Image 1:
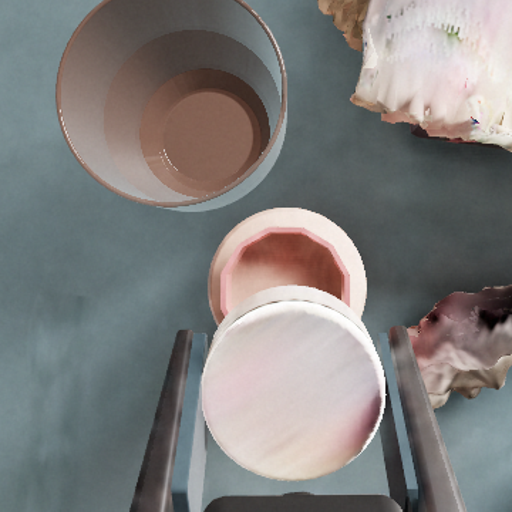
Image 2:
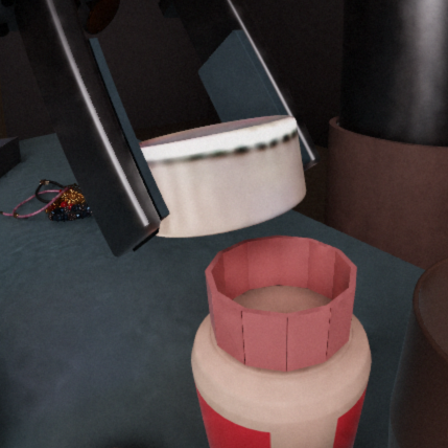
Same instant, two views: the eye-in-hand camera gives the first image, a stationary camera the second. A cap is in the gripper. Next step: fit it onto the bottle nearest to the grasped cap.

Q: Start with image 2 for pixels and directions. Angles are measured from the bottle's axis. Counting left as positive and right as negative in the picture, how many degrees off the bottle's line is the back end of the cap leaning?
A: 9°

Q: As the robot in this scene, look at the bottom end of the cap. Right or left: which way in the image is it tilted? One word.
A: right

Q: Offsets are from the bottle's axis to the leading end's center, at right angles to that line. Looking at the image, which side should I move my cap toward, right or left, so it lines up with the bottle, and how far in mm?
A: Right, 13.4 mm

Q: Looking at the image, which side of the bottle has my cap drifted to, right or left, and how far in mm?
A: Left, 13.4 mm

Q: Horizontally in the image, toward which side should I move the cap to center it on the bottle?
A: The right.

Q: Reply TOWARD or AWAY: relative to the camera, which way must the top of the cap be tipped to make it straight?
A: TOWARD

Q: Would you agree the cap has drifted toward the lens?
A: No

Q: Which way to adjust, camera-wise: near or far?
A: Near.
